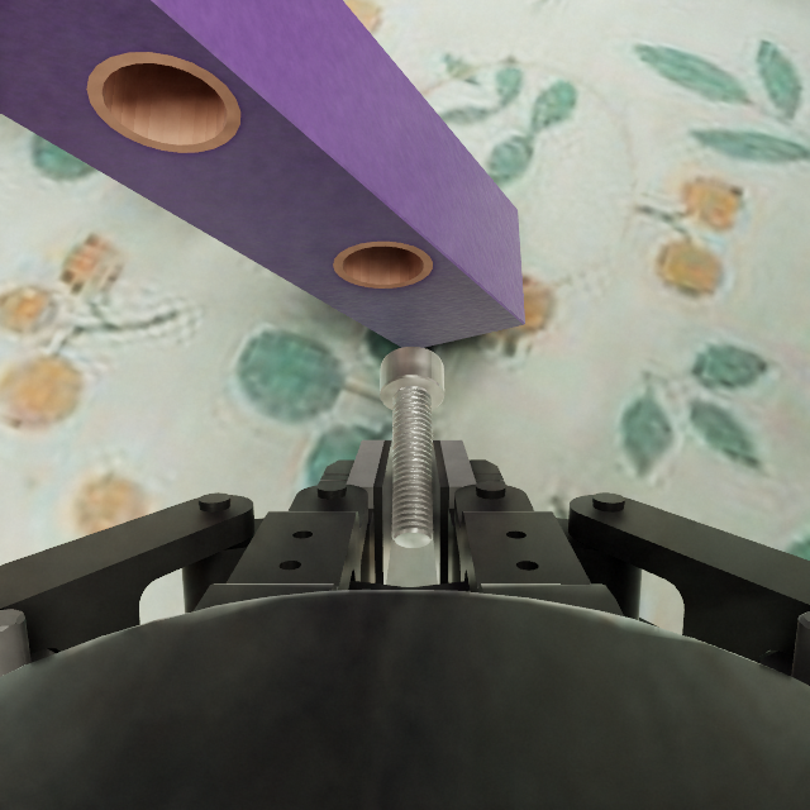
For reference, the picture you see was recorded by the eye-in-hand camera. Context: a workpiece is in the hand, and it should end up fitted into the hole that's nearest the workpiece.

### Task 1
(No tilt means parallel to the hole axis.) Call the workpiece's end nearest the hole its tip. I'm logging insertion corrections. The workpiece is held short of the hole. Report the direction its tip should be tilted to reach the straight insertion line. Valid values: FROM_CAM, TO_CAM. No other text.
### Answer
TO_CAM
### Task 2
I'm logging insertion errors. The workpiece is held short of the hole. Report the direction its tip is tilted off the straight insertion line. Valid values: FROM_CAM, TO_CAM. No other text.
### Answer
FROM_CAM
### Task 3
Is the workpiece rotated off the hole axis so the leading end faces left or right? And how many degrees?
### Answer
1° right
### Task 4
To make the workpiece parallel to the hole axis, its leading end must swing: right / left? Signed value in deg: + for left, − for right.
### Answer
1
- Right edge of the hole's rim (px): (423,266)
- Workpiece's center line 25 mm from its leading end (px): (412,444)
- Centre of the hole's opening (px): (383,266)
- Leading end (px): (412,365)
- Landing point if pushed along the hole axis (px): (410,289)
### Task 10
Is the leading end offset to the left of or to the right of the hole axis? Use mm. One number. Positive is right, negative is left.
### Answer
7.2
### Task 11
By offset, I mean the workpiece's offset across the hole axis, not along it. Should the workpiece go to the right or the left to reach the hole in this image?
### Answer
The left
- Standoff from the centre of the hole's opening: 22.1 mm
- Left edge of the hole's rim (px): (342,266)
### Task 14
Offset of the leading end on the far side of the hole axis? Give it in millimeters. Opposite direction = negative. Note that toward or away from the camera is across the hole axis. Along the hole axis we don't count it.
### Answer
13.6
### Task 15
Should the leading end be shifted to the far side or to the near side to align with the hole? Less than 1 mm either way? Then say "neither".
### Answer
Near side
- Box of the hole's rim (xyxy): [342, 246, 423, 284]
